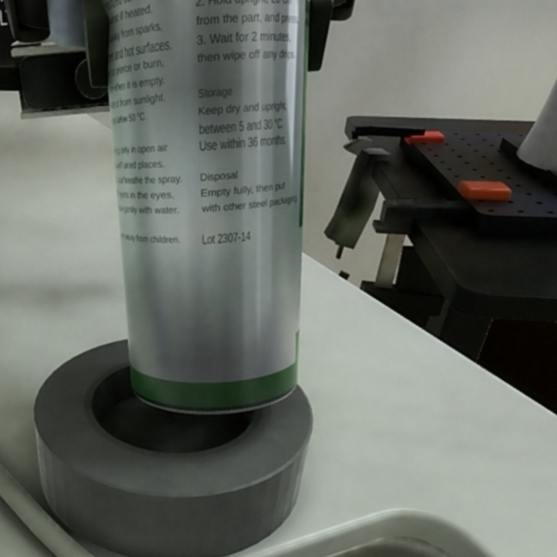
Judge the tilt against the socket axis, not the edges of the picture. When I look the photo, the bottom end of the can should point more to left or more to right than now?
left

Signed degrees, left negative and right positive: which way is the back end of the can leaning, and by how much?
-6°

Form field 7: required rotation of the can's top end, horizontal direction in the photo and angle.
Right, 6°

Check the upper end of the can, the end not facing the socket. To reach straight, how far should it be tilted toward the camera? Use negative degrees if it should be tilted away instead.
13°

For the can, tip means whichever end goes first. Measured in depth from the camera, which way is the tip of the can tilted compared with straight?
Toward the camera

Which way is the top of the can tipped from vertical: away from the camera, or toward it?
away

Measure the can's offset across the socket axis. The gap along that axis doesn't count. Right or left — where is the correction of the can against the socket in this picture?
Left

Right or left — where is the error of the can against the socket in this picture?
Right

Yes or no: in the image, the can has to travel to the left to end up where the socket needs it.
Yes
